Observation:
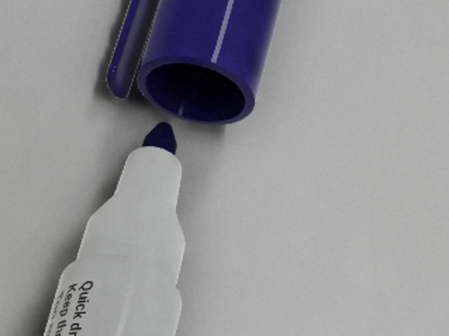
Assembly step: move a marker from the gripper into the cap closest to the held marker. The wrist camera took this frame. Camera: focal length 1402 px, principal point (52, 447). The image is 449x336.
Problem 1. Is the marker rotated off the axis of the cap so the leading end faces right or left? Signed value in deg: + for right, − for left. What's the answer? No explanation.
-1.2
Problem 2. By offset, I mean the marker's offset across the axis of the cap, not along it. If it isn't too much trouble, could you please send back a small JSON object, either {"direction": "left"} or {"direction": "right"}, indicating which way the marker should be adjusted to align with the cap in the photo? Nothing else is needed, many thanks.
{"direction": "right"}
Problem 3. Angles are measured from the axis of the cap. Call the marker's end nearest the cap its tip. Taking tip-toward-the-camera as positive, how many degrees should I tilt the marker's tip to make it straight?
14.9 degrees
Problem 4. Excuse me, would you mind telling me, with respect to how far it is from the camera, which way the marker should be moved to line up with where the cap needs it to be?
Nearer the camera
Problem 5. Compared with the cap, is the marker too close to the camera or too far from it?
Too far
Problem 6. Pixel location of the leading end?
(165, 124)
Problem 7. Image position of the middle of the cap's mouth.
(195, 93)
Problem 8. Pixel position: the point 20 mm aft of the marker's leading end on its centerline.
(134, 241)
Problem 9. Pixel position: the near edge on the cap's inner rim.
(203, 66)
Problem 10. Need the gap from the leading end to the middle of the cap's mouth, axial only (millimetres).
4.1
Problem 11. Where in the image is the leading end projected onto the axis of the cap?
(187, 120)
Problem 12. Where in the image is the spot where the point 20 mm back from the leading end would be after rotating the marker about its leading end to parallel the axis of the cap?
(125, 261)
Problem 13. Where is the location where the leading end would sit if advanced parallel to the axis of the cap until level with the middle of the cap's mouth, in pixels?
(173, 97)
